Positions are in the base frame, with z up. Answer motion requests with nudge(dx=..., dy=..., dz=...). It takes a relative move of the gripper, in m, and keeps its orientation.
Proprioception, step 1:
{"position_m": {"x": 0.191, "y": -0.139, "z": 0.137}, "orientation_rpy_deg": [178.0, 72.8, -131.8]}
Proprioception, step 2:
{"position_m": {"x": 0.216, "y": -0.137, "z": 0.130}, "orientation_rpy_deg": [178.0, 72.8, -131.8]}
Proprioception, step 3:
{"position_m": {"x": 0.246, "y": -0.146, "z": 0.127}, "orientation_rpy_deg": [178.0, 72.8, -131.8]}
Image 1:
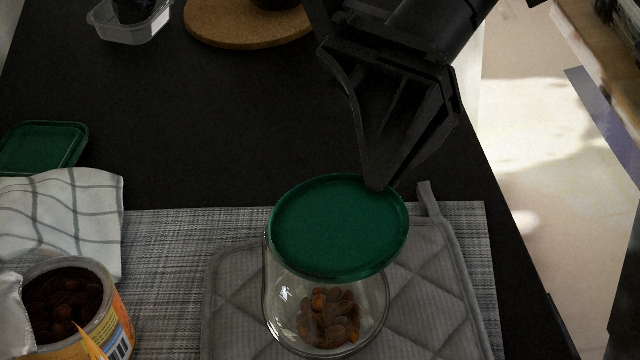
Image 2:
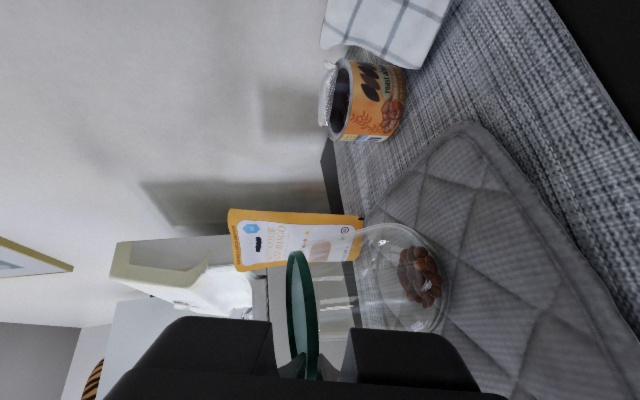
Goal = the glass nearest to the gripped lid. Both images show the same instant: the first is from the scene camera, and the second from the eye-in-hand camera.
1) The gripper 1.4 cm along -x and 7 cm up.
nudge(dx=-0.014, dy=0.000, dz=0.070)

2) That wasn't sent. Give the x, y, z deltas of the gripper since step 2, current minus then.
{"x": 0.030, "y": -0.009, "z": -0.003}
